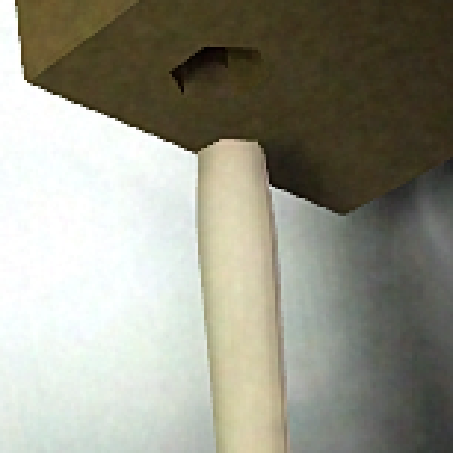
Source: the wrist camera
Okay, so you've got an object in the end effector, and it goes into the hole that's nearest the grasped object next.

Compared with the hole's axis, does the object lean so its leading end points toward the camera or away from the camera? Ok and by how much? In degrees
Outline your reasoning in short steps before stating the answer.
If it were straight, the object would be seen about 59° from end-on
It's seen about 63° from end-on
Its back end leans 63 - 59 = 4° away from the camera, so its leading end points toward the camera
So: 4° toward
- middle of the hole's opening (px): (220, 73)
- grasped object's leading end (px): (230, 141)
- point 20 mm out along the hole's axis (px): (253, 274)
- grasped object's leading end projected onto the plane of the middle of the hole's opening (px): (219, 72)
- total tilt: 6°
